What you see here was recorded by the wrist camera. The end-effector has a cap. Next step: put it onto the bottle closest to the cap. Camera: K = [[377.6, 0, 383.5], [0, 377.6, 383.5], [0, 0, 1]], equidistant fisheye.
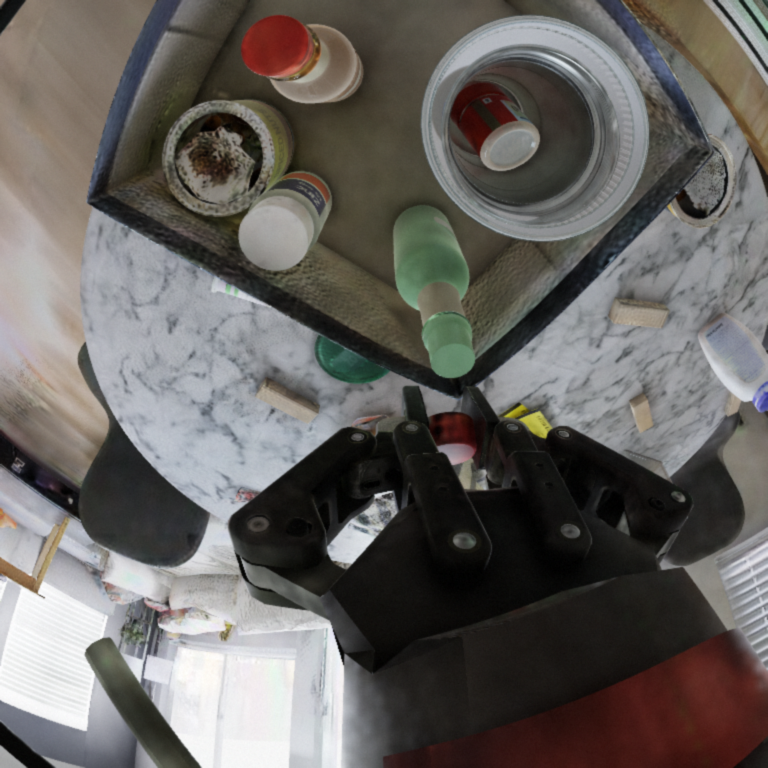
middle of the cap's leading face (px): (445, 426)
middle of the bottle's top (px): (453, 361)
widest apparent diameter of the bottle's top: 45 px
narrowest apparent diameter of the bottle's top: 34 px
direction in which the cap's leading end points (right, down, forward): [-0.03, -0.80, 0.60]
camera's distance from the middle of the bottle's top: 18.1 cm
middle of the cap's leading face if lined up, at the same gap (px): (464, 417)
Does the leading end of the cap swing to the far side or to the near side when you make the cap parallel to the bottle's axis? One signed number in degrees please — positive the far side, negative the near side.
+11
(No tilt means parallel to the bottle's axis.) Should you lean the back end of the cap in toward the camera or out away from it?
toward
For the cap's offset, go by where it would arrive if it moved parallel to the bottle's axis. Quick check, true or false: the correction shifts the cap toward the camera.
True
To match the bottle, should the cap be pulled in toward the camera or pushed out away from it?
Pulled in
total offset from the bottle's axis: 9.4 mm
